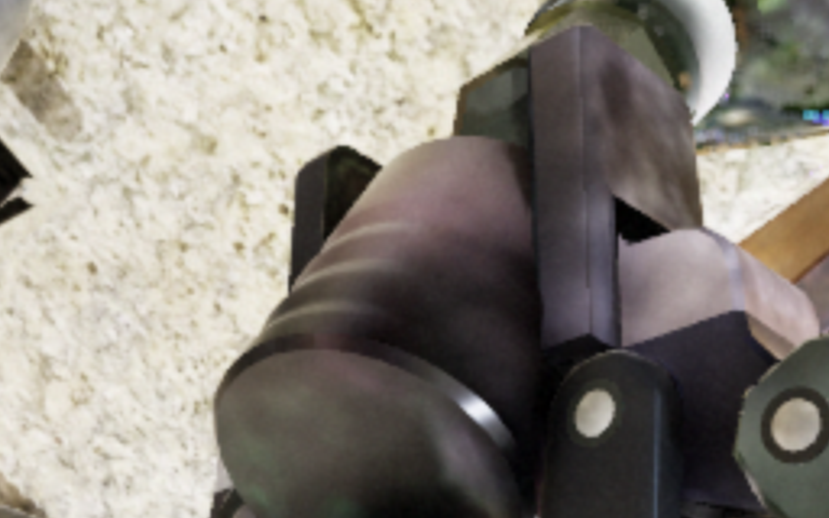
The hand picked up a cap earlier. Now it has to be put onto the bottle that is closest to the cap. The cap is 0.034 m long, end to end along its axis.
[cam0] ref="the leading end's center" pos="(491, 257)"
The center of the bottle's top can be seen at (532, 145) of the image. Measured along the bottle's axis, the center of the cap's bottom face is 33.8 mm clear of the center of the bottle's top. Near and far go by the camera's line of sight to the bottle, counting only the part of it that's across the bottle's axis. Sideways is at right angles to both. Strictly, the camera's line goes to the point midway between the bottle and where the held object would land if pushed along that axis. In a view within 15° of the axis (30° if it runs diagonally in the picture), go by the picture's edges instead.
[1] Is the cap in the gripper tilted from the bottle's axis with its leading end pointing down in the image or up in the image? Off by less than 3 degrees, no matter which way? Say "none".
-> Up

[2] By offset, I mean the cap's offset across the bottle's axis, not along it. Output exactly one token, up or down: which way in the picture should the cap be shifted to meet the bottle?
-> up

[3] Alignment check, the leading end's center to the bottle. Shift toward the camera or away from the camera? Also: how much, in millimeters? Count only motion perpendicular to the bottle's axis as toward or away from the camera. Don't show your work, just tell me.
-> 6 mm away

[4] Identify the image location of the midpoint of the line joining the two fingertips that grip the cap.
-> (489, 132)

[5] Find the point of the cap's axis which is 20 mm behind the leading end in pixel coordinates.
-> (425, 374)

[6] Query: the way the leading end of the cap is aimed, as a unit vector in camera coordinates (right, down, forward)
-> [0.27, -0.51, 0.82]

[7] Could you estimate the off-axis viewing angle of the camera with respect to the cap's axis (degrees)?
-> 40

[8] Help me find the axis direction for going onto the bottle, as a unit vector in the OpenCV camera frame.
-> [0.35, -0.37, 0.86]

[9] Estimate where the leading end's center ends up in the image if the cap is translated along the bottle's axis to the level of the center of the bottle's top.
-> (593, 148)
